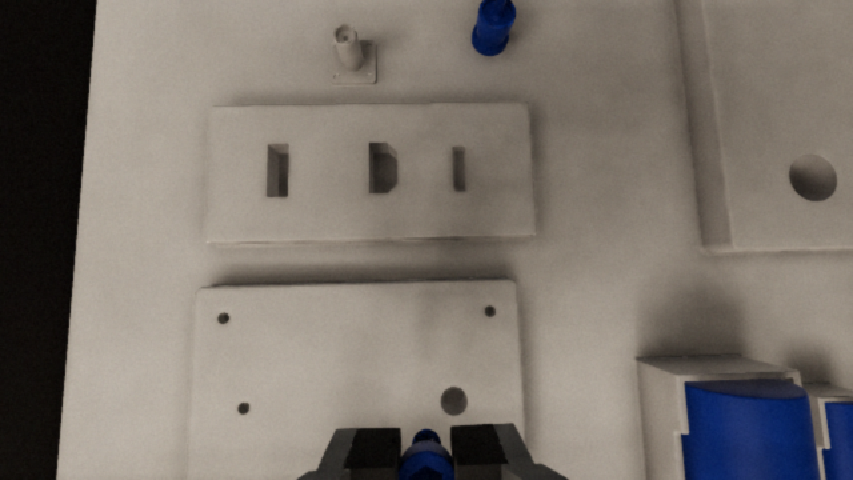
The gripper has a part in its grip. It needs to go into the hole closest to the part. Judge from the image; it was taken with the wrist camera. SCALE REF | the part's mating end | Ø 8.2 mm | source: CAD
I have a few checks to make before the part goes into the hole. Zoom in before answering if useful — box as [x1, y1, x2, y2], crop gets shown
[330, 310, 500, 480]
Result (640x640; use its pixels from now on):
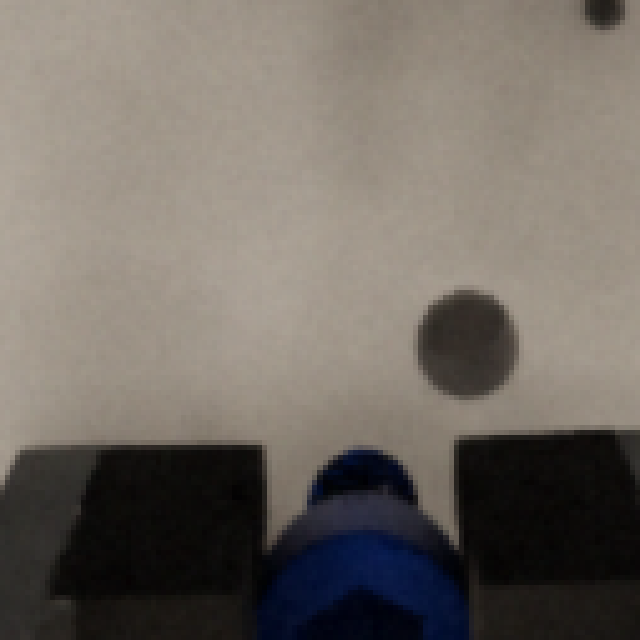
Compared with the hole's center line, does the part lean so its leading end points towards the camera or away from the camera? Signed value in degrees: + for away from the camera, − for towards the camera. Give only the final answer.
9
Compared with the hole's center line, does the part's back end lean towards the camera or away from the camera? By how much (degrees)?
Towards, 9°
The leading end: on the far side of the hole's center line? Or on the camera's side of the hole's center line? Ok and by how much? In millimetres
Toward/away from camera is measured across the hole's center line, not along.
Far side, 4.0 mm
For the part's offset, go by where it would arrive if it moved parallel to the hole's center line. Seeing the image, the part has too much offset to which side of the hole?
The left
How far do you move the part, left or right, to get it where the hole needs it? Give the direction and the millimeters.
10.4 mm right
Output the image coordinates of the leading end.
(362, 507)
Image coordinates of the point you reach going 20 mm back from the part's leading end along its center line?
(363, 610)
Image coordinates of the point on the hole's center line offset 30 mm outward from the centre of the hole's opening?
(514, 508)
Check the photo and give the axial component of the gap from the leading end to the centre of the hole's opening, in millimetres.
17.6 mm
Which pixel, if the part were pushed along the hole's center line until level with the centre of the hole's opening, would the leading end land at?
(358, 410)
